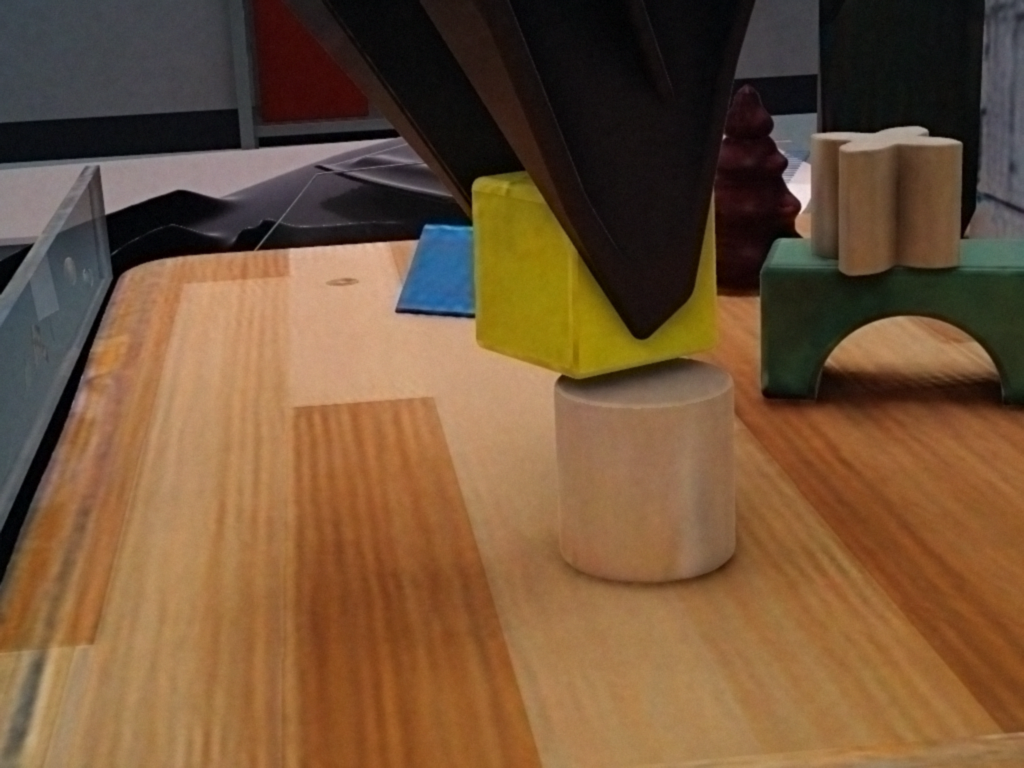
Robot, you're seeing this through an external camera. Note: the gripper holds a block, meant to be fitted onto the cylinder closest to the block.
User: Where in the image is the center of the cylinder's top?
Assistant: [643, 378]

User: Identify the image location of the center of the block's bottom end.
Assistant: [595, 349]

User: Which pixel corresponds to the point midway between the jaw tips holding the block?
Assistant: [612, 298]

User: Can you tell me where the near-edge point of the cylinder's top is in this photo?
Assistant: [645, 404]

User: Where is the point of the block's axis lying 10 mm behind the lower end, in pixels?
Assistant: [593, 290]

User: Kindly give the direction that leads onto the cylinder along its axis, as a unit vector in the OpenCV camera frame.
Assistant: [0.04, 0.96, 0.28]

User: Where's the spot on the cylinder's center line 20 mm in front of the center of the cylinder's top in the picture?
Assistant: [640, 256]

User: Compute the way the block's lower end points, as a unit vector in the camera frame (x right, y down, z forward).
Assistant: [0.05, 0.97, 0.26]

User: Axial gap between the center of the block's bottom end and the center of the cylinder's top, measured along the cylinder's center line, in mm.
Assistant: 2.2 mm

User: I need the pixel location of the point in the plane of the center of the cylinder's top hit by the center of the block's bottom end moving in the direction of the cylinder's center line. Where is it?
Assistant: [596, 362]

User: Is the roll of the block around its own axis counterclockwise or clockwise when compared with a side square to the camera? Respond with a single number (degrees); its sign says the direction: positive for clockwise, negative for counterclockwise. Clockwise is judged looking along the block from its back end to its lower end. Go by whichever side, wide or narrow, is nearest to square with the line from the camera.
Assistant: -35

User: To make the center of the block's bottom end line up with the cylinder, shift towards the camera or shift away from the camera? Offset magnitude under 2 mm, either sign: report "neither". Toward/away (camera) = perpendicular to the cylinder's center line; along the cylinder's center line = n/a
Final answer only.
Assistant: Towards

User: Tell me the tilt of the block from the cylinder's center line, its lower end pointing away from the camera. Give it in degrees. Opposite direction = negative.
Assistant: -1

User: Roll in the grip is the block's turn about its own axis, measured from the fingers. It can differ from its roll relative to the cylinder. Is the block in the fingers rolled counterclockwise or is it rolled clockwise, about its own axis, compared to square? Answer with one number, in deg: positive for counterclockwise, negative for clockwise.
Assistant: 5
